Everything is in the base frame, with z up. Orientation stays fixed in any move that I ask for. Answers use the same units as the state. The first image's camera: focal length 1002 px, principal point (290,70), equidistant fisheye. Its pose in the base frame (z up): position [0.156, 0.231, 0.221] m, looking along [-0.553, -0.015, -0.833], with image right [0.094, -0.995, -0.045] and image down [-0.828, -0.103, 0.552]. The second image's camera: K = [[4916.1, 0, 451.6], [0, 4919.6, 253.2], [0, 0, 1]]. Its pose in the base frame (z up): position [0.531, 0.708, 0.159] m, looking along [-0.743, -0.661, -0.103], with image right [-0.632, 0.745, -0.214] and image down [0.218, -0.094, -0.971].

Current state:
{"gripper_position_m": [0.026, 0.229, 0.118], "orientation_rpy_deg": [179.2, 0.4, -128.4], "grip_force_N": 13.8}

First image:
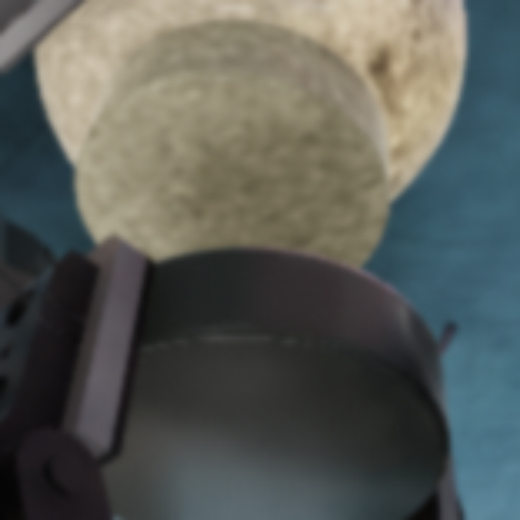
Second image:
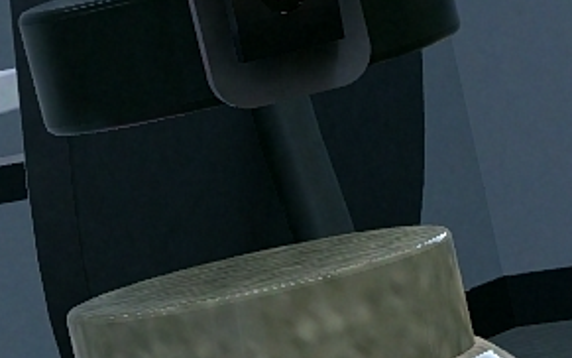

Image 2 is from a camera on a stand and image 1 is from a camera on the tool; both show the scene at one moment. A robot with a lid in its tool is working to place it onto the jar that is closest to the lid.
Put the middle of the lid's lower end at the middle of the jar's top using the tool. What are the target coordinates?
[0.042, 0.236, 0.094]
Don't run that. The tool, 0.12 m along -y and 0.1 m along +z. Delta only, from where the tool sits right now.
[0.000, -0.120, 0.100]
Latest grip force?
13.8 N
